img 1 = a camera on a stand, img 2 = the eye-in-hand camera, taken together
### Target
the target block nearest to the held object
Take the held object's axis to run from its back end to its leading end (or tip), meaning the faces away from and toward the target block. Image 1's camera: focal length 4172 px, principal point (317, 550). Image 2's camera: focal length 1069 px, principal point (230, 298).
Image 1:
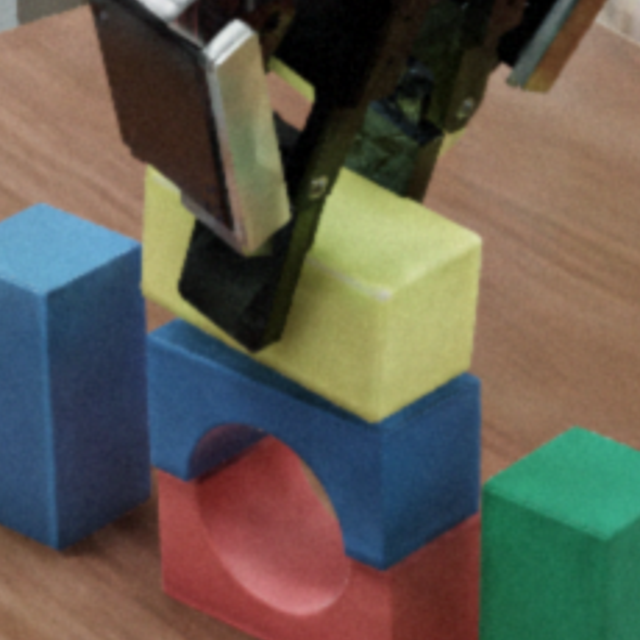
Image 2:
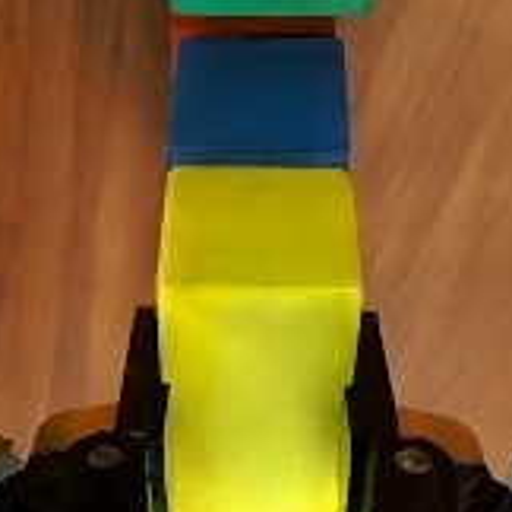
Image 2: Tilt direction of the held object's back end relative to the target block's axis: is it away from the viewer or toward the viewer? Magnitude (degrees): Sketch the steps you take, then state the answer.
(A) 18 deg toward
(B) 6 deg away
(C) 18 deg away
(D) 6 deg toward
Leading end at (255, 304)
20 mm back along its center line: (254, 389)
If it were straight, that would be at (254, 397)
The difference has a component of 7.4 px toward the viewer
At about 3.69 px/mm, that's 7.4 / 3.69 = 2.0 mm
Its back end leans asin(2.0 / 20) = 6° that way, so its leading end points away from the viewer
Answer: D

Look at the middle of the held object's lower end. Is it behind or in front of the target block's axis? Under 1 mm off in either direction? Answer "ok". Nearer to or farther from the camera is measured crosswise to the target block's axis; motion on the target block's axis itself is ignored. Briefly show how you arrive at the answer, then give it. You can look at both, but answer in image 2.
Image 2: leading end at (255, 304), target block at (255, 280)
Image 1: leading end at (303, 333), target block at (311, 354)
Let g be the gap along the axis, d the offset away from image 2's camera, and s the offset to the right in image 2
s ≈ 0.1 mm
In image 2 it looks 4.2 mm out along the axis: 0.74 g + 0.68 d = 4.2
In image 1 it looks -1.4 mm across the axis (right is positive): -0.75 d - 0.66 s = -1.4
Solving: g = 4.0 mm, d = 1.8 mm
Answer: Behind

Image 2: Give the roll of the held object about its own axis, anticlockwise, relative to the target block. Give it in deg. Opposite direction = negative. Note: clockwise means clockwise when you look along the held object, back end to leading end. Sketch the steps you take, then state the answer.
Across its leading end, its midline runs from (174, 302) to (337, 306)
Matched to the target block, that would run from (174, 303) to (337, 305)
So it's rolled about 0°
Answer: 0
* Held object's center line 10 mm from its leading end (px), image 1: (307, 288)
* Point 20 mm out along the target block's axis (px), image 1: (310, 261)
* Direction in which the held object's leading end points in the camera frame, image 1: [-0.06, 0.81, 0.59]
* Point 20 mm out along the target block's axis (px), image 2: (253, 370)
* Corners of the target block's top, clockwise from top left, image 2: (162, 146), (353, 149), (327, 385), (178, 382)
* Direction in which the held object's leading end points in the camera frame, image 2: [0.02, -0.68, 0.73]
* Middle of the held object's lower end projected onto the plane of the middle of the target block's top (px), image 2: (255, 286)
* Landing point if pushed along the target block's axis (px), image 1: (304, 352)
